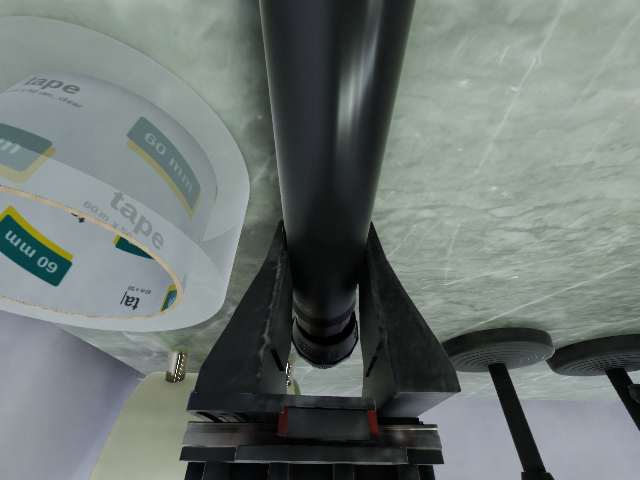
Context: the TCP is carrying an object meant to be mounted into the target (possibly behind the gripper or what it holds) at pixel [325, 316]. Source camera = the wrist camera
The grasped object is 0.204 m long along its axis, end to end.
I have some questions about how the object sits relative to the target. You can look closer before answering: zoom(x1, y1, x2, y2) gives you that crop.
zoom(230, 130, 470, 370)
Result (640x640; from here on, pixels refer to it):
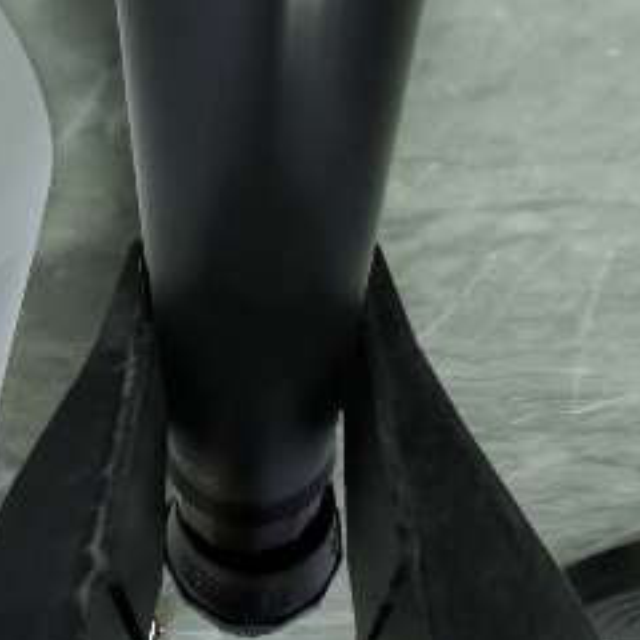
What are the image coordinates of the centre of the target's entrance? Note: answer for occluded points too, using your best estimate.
(255, 496)
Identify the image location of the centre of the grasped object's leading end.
(247, 479)
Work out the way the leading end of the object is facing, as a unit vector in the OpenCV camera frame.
[-0.01, 0.62, 0.78]
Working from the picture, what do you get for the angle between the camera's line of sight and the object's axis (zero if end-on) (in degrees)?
25°
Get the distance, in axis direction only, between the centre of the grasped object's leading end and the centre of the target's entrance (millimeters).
4.2 mm
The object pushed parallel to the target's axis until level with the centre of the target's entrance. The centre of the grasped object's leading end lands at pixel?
(247, 487)
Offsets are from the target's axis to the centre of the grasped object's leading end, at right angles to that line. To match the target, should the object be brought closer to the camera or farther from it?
Closer
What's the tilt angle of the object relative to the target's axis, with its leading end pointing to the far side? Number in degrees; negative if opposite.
2
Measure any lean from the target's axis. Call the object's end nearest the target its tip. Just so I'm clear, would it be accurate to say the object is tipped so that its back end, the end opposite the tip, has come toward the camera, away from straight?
Yes
